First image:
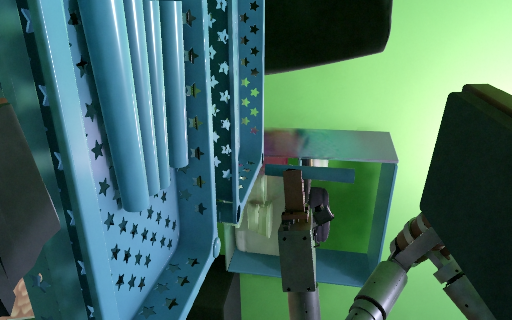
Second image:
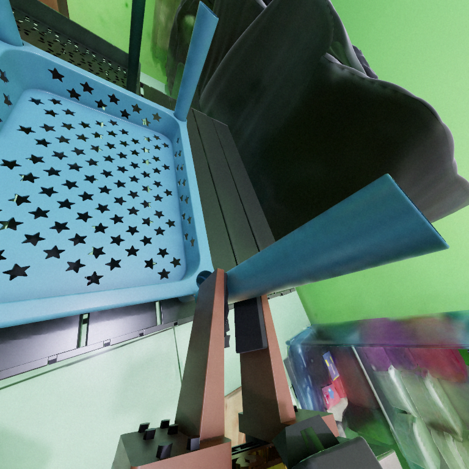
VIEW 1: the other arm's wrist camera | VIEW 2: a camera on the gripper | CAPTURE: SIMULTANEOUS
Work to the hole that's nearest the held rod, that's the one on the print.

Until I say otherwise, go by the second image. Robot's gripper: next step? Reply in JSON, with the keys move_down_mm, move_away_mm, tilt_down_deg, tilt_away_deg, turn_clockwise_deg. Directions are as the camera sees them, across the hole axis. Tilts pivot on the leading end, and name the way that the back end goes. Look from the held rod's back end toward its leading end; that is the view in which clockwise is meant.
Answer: {"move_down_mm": -12.2, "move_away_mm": 11.0, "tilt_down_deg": -1, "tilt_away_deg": -1, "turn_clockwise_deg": 0}
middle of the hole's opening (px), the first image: (262, 158)
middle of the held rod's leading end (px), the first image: (264, 169)
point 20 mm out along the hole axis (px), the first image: (275, 159)
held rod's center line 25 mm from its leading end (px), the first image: (281, 170)
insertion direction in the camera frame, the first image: [-0.98, -0.07, 0.16]
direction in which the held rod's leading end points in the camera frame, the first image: [-0.99, -0.07, 0.15]
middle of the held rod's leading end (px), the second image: (204, 298)
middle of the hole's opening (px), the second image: (206, 280)
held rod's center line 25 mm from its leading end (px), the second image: (218, 292)
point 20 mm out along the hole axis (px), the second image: (216, 274)
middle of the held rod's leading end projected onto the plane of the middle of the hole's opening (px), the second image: (202, 299)
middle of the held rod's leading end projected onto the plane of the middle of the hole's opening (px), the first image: (261, 169)
